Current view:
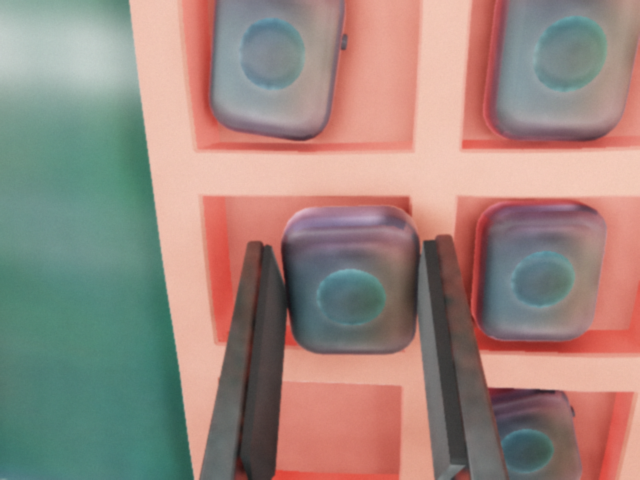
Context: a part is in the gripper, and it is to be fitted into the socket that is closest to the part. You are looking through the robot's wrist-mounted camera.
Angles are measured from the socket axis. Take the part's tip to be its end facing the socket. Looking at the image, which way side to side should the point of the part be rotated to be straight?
Right
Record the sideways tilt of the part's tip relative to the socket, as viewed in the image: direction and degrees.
Left, 2°
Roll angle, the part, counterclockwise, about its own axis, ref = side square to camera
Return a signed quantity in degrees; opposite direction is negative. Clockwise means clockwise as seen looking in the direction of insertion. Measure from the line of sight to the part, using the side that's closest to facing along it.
3
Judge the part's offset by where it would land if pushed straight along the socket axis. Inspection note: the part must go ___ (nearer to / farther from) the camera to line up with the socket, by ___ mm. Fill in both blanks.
Farther from, 7 mm
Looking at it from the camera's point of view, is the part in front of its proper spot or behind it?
front
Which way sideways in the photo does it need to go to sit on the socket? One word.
left
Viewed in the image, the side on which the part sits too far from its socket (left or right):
Right
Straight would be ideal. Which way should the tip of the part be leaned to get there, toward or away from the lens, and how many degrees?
Away from the lens, 11°
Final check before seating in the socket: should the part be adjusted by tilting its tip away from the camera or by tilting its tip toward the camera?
It should be adjusted by tilting its tip 11° away from the camera.
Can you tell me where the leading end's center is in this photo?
(351, 274)
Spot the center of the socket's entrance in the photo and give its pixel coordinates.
(306, 276)
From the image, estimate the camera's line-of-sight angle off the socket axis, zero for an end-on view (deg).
23
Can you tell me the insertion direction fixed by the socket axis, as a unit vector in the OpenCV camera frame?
[0.08, -0.30, 0.95]
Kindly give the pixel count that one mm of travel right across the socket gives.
3.0
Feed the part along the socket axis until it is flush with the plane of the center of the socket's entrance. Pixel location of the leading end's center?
(352, 263)
